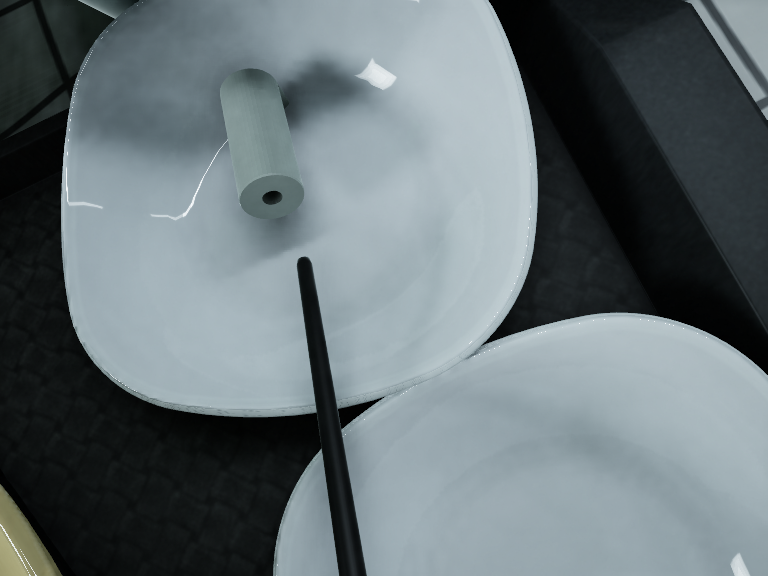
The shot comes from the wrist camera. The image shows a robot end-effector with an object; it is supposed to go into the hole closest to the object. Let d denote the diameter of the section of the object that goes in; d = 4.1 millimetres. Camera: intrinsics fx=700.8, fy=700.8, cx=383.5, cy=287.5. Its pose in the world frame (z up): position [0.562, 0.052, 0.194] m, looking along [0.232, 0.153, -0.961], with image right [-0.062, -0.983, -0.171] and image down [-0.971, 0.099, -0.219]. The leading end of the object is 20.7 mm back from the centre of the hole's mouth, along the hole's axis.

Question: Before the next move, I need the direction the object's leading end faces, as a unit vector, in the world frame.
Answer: [0.95, 0.17, -0.26]
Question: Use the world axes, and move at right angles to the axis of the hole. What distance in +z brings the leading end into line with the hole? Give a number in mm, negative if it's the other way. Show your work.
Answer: Move right ≈ -4.2 mm, along [0.18, -0.96, -0.23]
Move away from the camera ≈ 0.0 mm, along [-0.34, 0.16, -0.93]
z: -4.2 × -0.23 + 0.0 × -0.93 = 1.0 mm
Final answer: 1.0
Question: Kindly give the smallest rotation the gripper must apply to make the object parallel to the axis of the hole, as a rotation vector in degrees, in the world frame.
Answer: [1, 2, 4]
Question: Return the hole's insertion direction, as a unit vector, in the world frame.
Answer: [0.92, 0.24, -0.29]
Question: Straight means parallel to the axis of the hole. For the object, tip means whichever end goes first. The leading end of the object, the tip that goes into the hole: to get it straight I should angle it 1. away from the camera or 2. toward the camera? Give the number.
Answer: 1
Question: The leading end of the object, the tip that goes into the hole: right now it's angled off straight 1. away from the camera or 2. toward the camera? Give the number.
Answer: 2
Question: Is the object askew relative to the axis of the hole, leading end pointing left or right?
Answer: Right
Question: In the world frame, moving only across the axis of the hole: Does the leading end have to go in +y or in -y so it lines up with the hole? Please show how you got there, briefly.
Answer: Move right ≈ -4.2 mm, along [0.18, -0.96, -0.23]
Move away from the camera ≈ 0.0 mm, along [-0.34, 0.16, -0.93]
y: -4.2 × -0.96 + 0.0 × 0.16 = 4.0 mm
Final answer: +y
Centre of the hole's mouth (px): (272,197)
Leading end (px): (303,258)
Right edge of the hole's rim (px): (282,195)
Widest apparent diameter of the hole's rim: 21 px
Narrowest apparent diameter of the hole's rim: 14 px
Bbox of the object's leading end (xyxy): [296, 254, 310, 262]
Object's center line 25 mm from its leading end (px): (318,351)
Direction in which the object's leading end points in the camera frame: [-0.19, -0.85, 0.50]
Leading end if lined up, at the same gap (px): (286,262)
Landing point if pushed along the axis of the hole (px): (288,194)
